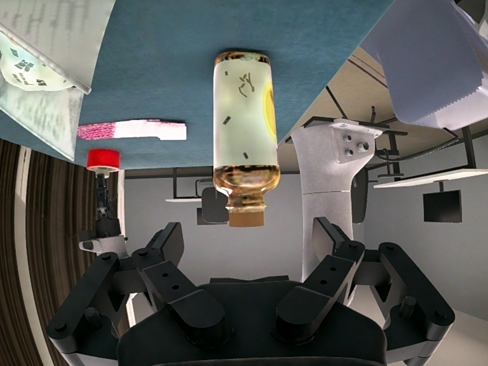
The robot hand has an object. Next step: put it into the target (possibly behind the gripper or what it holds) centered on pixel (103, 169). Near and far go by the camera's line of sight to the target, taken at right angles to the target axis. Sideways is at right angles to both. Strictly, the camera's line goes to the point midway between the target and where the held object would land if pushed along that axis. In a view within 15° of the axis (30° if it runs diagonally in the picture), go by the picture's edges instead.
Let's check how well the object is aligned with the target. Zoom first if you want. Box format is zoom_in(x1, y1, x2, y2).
zoom_in(50, 120, 150, 220)
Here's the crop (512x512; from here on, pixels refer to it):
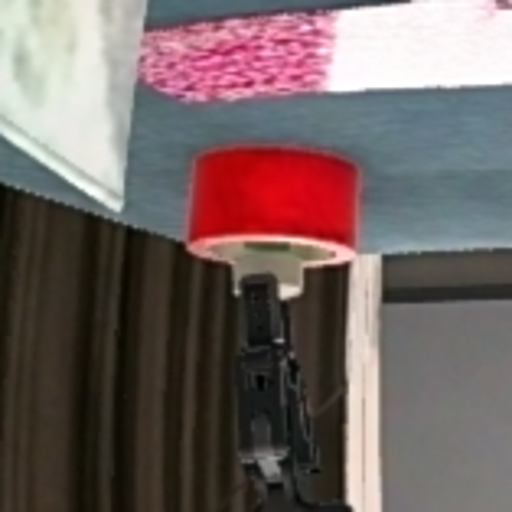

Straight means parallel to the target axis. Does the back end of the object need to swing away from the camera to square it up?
Yes

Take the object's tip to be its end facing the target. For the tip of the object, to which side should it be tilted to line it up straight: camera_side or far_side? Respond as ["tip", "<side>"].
["tip", "camera_side"]

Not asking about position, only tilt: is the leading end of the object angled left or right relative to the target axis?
Left

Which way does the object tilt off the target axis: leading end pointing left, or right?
Left

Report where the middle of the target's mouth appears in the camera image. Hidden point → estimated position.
x=271, y=252

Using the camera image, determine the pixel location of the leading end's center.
x=267, y=261

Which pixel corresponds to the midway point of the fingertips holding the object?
x=265, y=294

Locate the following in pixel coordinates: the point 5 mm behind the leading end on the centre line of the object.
x=267, y=270

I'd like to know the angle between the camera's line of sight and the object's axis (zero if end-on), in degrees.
76

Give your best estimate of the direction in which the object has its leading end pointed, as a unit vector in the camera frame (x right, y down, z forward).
[-0.16, -0.98, 0.13]

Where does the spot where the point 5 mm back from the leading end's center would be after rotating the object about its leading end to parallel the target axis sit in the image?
x=266, y=270

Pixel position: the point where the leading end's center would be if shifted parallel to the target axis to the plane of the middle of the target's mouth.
x=267, y=253
